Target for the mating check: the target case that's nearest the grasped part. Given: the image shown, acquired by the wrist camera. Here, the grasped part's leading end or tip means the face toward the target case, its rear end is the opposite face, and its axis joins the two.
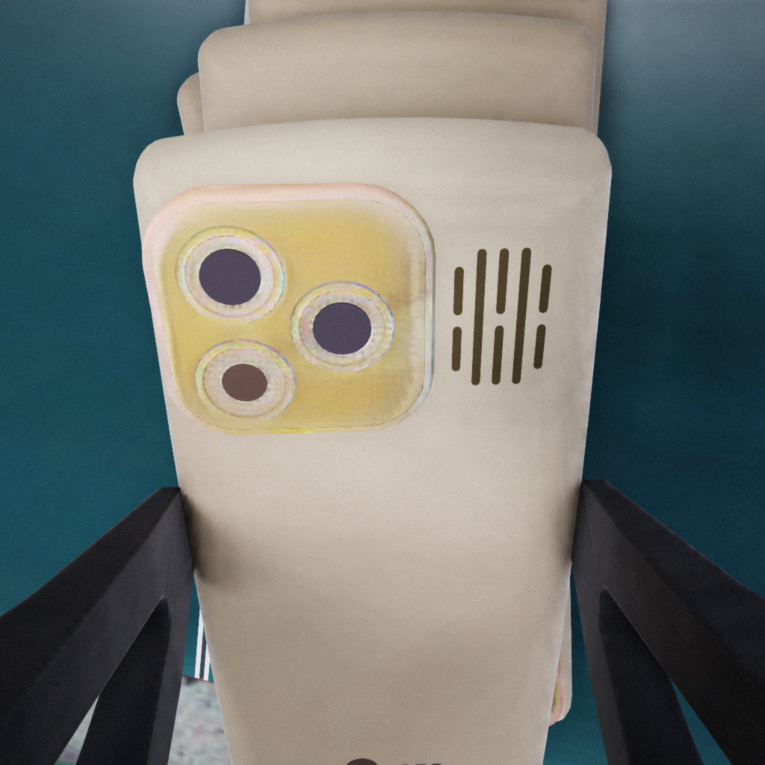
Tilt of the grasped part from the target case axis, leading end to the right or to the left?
left
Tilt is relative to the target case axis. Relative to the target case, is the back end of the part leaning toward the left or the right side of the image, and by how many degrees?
Toward the right side, 11 degrees
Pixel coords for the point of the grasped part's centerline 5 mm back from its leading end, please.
(383,599)
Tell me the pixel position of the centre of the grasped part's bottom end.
(382,574)
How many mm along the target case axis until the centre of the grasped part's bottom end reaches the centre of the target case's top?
14.3 mm
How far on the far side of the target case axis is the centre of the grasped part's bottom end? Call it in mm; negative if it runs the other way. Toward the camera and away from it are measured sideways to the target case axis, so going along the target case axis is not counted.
7.8
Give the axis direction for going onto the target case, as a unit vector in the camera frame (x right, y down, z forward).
[0.14, -0.44, 0.88]
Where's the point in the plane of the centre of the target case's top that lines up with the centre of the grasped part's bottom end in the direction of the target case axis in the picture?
(395,518)
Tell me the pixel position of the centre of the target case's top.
(395,477)
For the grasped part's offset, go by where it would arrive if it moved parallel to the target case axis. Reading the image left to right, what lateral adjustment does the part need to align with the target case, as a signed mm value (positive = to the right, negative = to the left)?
-1.5 mm
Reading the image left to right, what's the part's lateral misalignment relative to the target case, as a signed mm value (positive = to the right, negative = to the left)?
+1.5 mm
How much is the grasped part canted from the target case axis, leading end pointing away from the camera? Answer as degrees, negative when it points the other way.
-5
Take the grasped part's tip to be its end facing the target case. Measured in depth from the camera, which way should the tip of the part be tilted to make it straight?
Away from the camera
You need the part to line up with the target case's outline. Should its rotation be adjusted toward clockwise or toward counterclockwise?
It should be adjusted toward counterclockwise.
